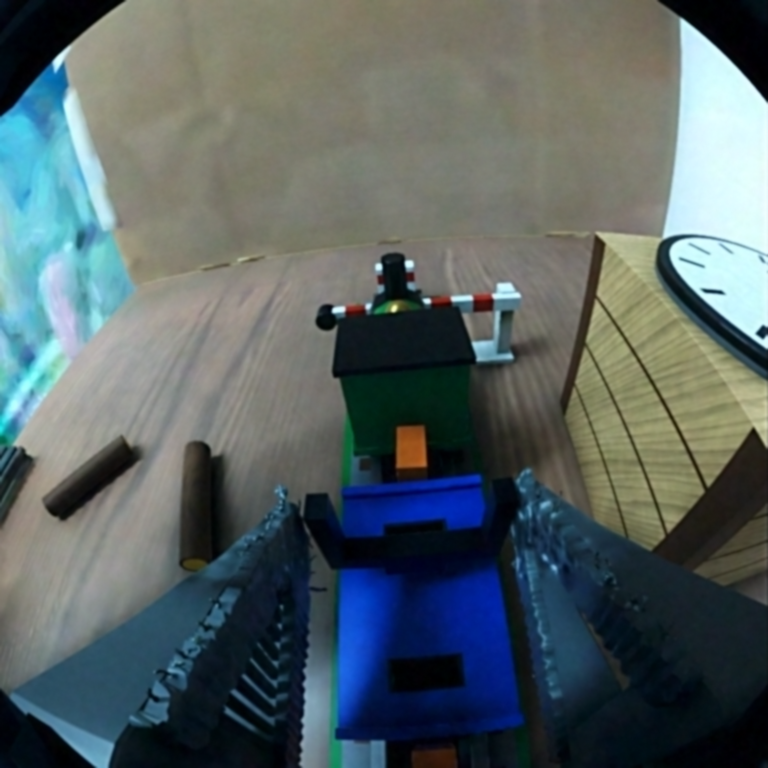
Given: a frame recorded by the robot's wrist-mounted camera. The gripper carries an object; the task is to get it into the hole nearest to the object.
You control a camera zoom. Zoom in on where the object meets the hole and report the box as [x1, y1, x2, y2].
[290, 440, 500, 650]
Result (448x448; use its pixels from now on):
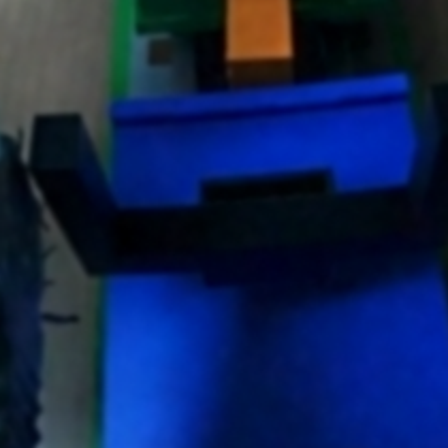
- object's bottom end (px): (268, 266)
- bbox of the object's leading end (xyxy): [206, 240, 331, 291]
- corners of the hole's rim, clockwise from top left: (205, 183), (327, 172), (333, 221), (206, 232)
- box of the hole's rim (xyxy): [205, 172, 333, 232]
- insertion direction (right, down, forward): [0.10, 0.74, 0.66]
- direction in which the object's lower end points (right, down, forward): [0.10, 0.75, 0.65]
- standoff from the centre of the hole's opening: 6.8 mm
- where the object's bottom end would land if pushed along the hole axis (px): (269, 280)
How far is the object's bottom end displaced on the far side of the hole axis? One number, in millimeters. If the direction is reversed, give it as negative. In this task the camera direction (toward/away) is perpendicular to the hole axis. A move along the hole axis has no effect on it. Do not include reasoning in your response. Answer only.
-14.8
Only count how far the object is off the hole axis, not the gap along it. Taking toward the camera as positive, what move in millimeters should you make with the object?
-14.8 mm
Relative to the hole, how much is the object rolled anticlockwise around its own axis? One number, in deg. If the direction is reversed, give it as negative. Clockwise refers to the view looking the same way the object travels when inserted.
0
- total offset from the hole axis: 14.8 mm
